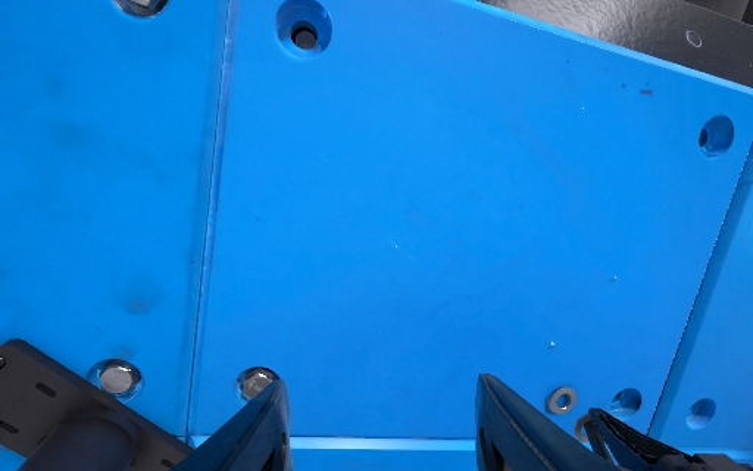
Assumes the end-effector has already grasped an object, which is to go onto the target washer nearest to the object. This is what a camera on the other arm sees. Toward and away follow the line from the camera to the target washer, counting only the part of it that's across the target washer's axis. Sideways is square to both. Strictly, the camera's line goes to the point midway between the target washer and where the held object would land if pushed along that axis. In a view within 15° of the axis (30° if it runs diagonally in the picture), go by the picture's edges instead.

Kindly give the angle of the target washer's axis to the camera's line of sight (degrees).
51
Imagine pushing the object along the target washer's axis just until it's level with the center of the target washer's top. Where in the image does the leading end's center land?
[563, 402]
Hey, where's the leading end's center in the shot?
[588, 426]
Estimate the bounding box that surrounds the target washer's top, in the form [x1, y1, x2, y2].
[550, 388, 576, 413]
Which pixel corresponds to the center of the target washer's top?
[563, 401]
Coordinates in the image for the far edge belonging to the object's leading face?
[597, 435]
